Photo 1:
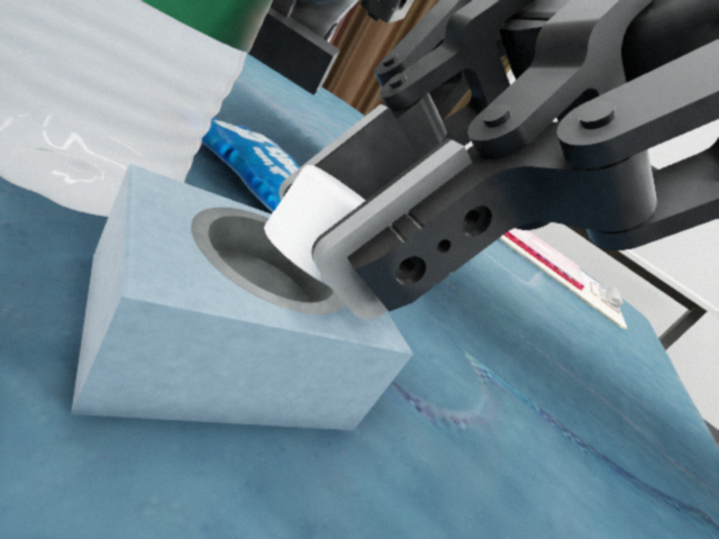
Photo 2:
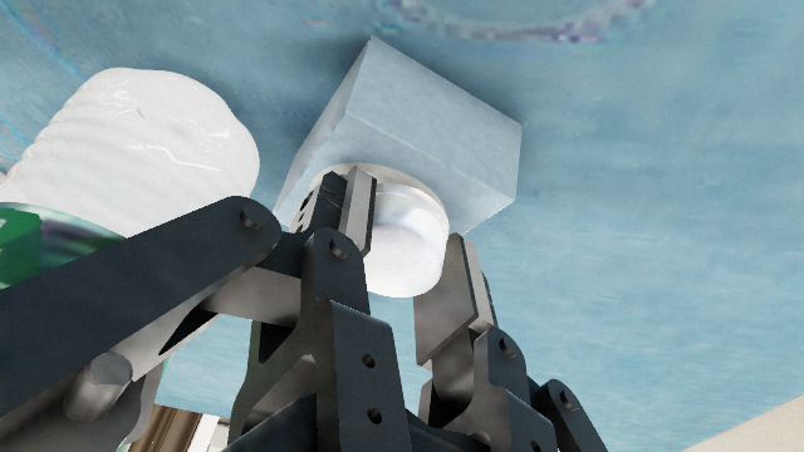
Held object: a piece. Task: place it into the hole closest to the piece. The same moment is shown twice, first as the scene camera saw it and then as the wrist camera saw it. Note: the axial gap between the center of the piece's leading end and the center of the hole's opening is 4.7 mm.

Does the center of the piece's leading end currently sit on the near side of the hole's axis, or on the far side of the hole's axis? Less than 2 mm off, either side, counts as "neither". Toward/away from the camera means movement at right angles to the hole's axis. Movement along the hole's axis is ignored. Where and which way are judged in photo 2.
near side
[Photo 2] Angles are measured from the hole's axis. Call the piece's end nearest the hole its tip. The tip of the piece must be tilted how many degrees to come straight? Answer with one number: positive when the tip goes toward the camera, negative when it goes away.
+11.4°
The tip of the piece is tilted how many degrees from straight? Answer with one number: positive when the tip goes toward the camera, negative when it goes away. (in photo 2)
-11.4°
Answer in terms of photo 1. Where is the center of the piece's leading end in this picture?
(312, 260)
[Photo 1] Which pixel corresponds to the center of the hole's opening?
(275, 256)
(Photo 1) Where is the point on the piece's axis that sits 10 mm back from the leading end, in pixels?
(337, 229)
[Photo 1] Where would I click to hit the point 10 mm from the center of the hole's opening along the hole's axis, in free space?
(293, 224)
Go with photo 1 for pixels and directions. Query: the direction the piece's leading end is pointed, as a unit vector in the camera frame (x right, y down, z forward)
[-0.61, 0.77, 0.19]
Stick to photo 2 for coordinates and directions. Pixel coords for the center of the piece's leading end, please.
(399, 218)
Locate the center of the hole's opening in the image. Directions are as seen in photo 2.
(377, 208)
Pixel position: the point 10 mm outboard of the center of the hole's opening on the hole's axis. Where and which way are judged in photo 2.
(370, 235)
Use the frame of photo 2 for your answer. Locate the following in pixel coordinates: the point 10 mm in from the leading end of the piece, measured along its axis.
(393, 242)
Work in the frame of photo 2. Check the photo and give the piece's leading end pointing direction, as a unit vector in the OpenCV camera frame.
[0.18, -0.71, 0.69]
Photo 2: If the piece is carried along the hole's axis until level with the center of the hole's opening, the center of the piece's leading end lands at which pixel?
(402, 206)
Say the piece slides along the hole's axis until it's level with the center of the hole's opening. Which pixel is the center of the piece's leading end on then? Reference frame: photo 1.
(304, 275)
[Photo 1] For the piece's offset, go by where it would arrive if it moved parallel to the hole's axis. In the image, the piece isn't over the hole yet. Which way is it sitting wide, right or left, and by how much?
Right, 8.6 mm
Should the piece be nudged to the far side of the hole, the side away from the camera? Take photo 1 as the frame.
Yes
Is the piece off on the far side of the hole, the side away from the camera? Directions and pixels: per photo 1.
No
